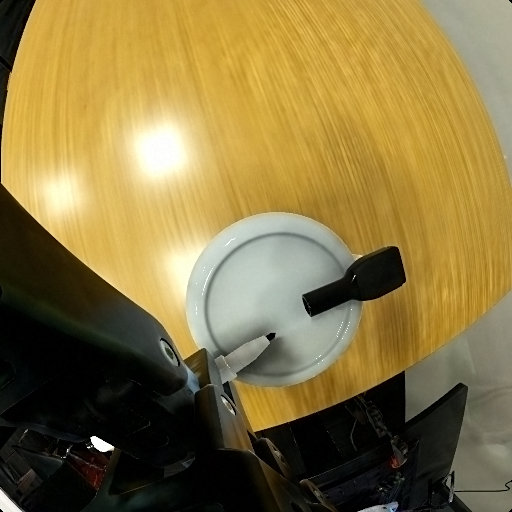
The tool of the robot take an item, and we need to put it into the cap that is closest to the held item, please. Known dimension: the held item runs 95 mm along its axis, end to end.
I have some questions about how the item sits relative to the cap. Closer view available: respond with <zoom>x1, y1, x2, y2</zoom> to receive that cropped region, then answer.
<zoom>150, 250, 340, 440</zoom>
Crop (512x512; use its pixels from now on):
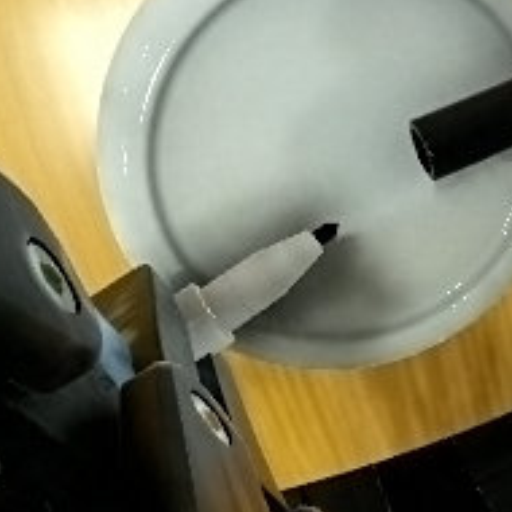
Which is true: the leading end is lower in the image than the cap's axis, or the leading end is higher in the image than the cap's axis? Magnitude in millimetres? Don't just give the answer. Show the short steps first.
Leading end at (339, 223), cap at (421, 151)
Gap along the axis ≈ 15.2 mm
Pushed straight in, it lands at (440, 182)
Its miss has a component of 36.0 px toward the bottom of the picture
Scale that way ≈ 6.88 px/mm
Offset = 36.0 / 6.88 = 5.2 mm
Final answer: 5.2 mm lower
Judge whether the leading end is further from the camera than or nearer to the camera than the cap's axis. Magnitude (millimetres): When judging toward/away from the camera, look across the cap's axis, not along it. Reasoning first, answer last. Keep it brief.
Leading end at (339, 223), cap at (421, 151)
Gap along the axis ≈ 15.2 mm
Pushed straight in, it lands at (440, 182)
Its miss has a component of 6.2 px nearer to the camera
Scale that way ≈ 1.28 px/mm
Offset = 6.2 / 1.28 = 4.8 mm
Final answer: 4.8 mm nearer
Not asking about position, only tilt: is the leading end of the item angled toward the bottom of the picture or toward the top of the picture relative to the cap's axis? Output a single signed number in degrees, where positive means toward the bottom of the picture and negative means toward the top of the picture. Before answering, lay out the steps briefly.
Leading end at (339, 223)
20 mm back along its center line: (220, 307)
If it were straight, that would be at (203, 272)
The difference has a component of 38.4 px toward the bottom of the picture
At about 7.17 px/mm, that's 38.4 / 7.17 = 5.4 mm
Its tail end leans asin(5.4 / 20) = 16° that way, so its leading end points toward the top of the picture
Final answer: -16
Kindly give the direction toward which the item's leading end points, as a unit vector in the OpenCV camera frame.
[0.81, -0.54, 0.23]
